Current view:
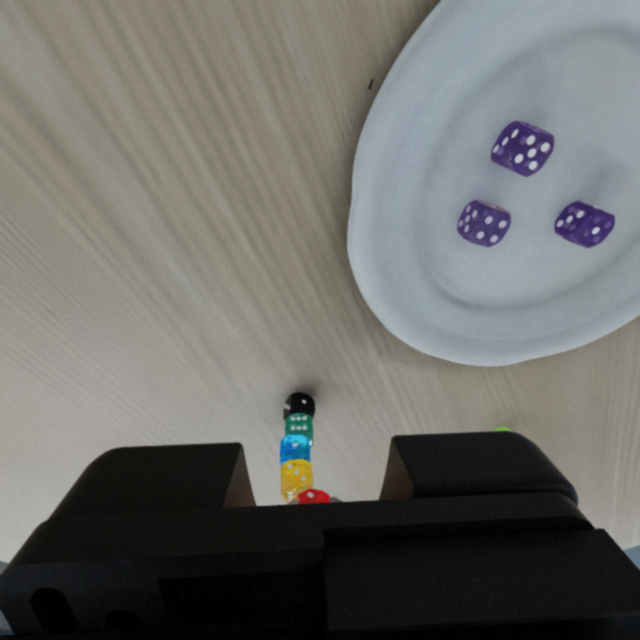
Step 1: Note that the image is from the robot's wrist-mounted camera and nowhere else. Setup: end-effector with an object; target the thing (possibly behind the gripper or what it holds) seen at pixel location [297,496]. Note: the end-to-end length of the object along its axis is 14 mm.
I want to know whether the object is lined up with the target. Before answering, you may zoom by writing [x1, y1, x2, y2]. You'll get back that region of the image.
[240, 430, 350, 540]
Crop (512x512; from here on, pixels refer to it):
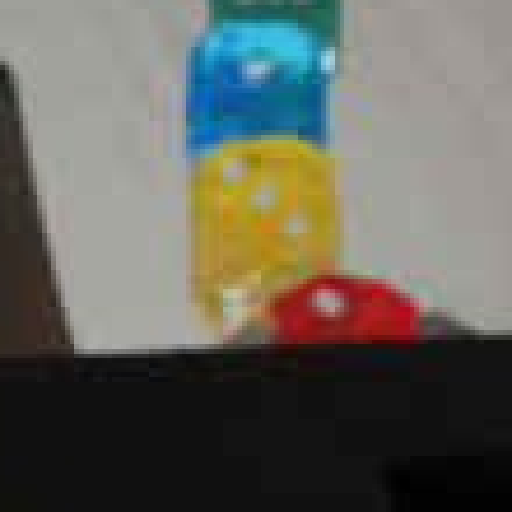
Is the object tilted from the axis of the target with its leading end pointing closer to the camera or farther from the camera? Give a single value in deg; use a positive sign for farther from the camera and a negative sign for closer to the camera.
12.4
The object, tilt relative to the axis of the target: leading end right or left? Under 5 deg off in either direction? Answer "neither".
neither
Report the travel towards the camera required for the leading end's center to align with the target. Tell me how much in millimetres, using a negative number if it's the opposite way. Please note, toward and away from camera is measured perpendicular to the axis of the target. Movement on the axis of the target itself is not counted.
-0.4
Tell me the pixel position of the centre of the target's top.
(266, 310)
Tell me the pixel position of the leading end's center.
(337, 325)
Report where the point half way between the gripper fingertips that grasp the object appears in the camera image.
(335, 361)
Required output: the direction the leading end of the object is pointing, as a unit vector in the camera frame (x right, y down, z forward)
[-0.05, -0.38, 0.92]
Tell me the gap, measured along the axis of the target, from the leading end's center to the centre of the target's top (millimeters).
2.0
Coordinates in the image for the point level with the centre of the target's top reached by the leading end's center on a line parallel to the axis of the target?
(336, 304)
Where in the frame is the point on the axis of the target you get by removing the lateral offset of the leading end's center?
(267, 332)
